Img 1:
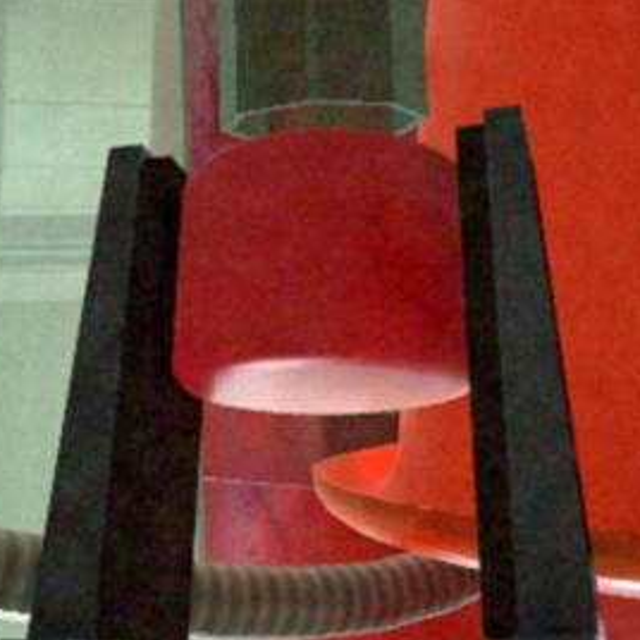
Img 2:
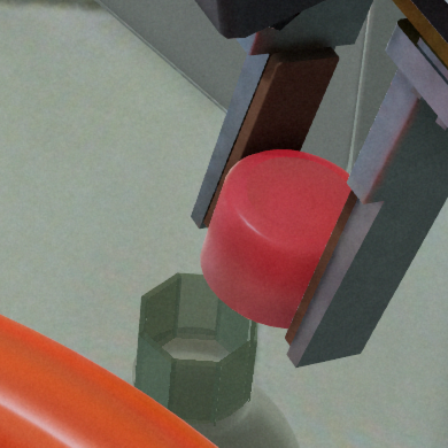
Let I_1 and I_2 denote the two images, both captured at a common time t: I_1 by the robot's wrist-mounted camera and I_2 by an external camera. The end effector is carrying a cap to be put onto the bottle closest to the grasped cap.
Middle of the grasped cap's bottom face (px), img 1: (329, 178)
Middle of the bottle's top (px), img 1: (324, 124)
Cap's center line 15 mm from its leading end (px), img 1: (329, 314)
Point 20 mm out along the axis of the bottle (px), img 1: (331, 288)
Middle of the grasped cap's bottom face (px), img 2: (272, 278)
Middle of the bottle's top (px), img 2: (198, 319)
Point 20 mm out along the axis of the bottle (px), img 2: (205, 254)
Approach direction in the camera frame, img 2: [-0.10, 0.71, 0.70]
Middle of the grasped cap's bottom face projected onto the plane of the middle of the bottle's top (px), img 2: (269, 308)
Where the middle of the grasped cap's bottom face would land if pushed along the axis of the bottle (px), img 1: (325, 95)

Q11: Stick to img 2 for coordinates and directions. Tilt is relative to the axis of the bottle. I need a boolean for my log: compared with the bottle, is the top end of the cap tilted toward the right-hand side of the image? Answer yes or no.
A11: yes

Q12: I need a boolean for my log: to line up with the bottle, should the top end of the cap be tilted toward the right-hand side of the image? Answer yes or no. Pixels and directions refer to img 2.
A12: no

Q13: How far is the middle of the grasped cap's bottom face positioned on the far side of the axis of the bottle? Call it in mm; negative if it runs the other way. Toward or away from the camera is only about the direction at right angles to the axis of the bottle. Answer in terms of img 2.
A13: 4.9

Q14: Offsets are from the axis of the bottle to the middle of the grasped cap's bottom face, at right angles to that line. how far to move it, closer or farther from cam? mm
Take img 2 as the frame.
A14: closer, 4.9 mm

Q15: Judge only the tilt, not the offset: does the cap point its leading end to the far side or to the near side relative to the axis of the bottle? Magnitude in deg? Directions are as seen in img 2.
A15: Near side, 6 degrees

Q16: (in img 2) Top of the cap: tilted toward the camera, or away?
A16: Away
